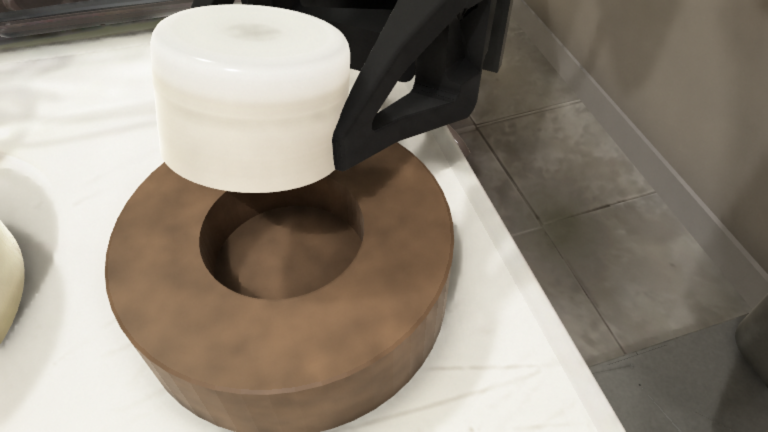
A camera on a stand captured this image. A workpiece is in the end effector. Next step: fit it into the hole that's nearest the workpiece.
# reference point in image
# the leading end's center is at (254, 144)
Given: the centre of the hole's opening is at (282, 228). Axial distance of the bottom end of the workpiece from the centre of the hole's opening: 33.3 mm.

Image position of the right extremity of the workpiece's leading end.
(341, 141)
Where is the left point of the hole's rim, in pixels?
(199, 248)
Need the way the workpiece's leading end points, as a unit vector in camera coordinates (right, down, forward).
[-0.12, 0.82, 0.56]
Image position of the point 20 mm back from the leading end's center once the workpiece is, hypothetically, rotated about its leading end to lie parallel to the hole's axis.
(241, 91)
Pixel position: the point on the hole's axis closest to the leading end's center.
(266, 158)
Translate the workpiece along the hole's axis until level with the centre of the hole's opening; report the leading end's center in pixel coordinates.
(272, 215)
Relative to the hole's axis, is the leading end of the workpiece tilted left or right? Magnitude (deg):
11° left
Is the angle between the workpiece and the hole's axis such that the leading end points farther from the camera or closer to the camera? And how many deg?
14° closer
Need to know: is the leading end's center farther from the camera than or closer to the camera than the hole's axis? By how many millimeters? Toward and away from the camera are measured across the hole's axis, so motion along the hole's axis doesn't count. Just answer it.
7.0 mm farther
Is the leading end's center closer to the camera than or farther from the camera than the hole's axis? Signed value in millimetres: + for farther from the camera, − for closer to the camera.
+7.0
